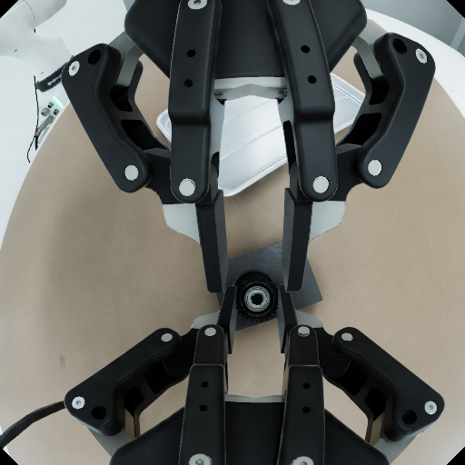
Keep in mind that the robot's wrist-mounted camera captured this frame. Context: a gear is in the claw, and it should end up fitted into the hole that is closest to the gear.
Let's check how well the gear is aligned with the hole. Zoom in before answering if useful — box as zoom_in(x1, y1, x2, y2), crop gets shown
zoom_in(210, 230, 310, 330)
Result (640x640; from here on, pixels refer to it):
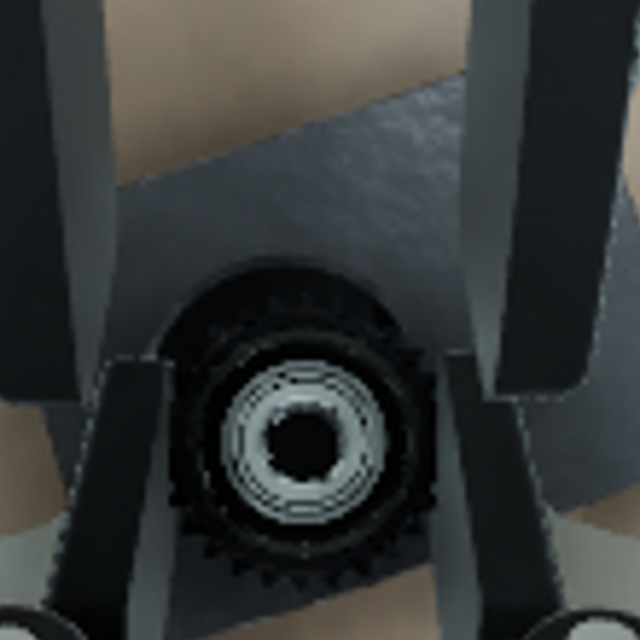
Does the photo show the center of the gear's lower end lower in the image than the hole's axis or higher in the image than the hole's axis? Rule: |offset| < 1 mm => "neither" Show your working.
Lower end at (303, 446), hole at (284, 395)
Gap along the axis ≈ 0.9 mm
Pushed straight in, it lands at (303, 446)
Its miss has a component of 51.1 px down in the image
Scale that way ≈ 9.58 px/mm
Offset = 51.1 / 9.58 = 5.3 mm
Answer: lower
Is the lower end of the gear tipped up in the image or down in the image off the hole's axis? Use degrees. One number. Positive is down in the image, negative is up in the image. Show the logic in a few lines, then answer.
Lower end at (303, 446)
10 mm back along its center line: (303, 442)
If it were straight, that would be at (305, 443)
The difference has a component of 0.4 px up in the image
At about 10.37 px/mm, that's 0.4 / 10.37 = 0.0 mm
Its upper end leans asin(0.0 / 10) = 0° that way
Answer: 0
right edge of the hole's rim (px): (429, 391)
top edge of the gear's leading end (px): (301, 309)
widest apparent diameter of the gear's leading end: 280 px
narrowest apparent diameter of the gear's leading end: 272 px
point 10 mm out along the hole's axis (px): (285, 389)
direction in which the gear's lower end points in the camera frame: [0.11, 0.33, 0.94]
